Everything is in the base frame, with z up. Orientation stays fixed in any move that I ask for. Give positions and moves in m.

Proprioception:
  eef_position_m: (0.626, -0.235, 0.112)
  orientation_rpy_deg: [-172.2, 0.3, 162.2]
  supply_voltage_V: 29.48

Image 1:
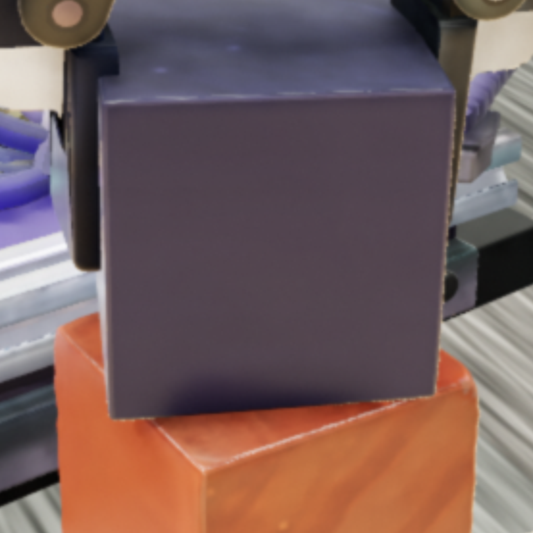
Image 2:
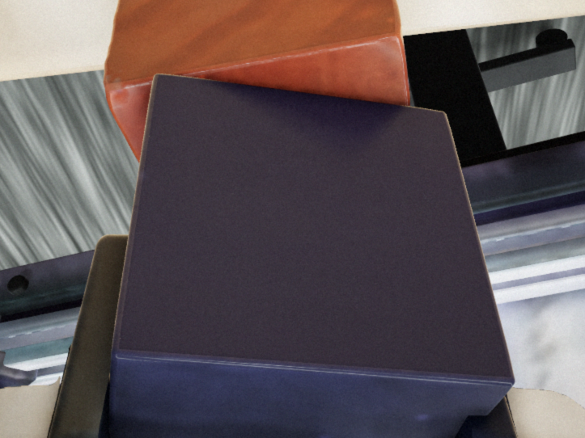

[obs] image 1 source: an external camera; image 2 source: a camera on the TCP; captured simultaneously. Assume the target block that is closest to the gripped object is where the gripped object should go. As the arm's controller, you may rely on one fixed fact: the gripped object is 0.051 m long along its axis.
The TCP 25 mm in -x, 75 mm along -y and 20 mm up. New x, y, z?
(0.601, -0.310, 0.132)
